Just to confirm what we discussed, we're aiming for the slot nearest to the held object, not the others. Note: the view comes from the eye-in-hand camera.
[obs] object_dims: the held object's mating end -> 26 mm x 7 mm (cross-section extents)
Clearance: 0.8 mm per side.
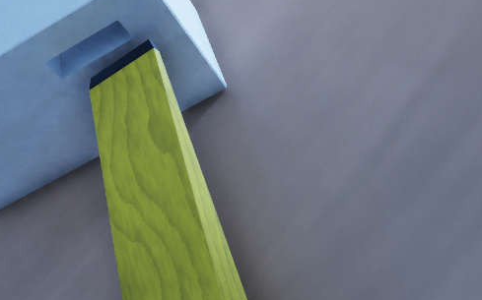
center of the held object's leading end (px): (120, 59)
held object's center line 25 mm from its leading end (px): (137, 126)
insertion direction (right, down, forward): [-0.26, -0.72, 0.65]
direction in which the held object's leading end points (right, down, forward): [-0.30, -0.82, 0.48]
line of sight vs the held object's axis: 52°
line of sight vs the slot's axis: 39°
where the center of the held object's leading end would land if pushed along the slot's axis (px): (118, 49)
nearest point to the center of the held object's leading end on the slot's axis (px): (90, 61)

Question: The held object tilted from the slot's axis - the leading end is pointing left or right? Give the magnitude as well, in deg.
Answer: left, 4°

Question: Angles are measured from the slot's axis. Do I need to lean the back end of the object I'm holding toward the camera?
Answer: Yes.

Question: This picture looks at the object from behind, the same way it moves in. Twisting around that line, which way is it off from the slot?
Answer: Counterclockwise.

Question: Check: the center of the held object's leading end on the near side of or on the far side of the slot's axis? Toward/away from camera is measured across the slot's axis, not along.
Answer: far side

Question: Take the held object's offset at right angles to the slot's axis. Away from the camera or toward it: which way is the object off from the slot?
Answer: away

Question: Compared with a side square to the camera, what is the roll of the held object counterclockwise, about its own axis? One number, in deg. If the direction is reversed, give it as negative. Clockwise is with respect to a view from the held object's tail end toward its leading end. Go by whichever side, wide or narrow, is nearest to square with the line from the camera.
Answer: 32
